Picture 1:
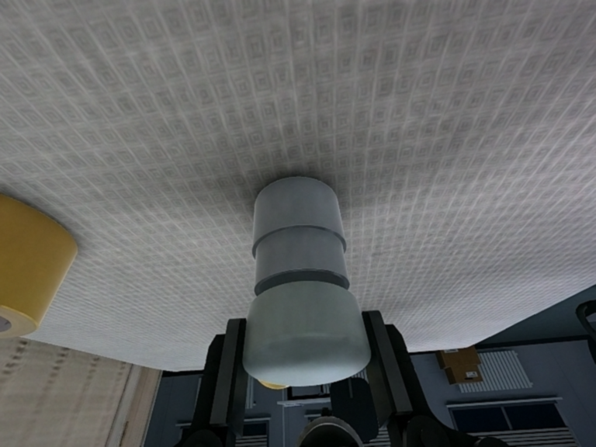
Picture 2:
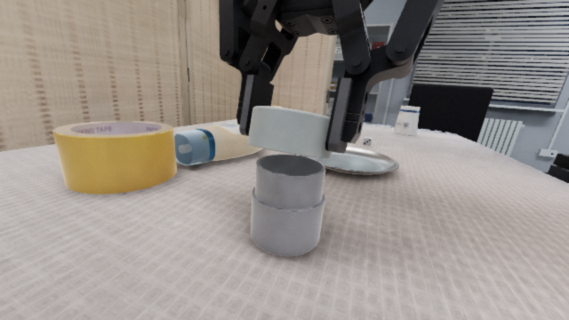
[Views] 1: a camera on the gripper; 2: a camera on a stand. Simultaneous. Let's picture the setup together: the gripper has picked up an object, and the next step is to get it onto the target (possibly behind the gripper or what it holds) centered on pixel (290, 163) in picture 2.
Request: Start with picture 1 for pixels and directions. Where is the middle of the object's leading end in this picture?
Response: (303, 314)

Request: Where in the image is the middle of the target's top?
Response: (302, 290)

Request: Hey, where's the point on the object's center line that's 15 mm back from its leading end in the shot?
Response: (306, 346)

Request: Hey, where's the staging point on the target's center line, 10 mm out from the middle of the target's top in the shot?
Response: (303, 311)

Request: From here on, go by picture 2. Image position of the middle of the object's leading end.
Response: (289, 150)

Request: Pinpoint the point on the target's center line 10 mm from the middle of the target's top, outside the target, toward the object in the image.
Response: (292, 148)

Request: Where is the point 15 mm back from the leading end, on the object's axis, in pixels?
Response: (293, 126)

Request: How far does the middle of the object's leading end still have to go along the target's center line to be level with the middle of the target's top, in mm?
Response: 9.7 mm

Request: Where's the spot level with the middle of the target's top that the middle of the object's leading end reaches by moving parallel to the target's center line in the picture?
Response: (287, 165)

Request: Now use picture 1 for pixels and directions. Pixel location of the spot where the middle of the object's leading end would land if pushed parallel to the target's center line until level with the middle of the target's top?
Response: (302, 294)

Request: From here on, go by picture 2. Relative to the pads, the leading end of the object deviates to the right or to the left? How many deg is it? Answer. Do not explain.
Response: 0°

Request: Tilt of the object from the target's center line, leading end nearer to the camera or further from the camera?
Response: Nearer

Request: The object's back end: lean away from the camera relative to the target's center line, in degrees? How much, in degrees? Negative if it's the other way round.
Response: 11

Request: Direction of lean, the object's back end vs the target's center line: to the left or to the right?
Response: Right

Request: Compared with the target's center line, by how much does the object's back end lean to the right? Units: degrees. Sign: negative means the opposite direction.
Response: 5

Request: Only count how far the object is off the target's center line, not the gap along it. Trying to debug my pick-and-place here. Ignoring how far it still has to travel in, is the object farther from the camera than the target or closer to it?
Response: Closer

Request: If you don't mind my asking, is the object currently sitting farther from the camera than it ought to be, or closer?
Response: closer
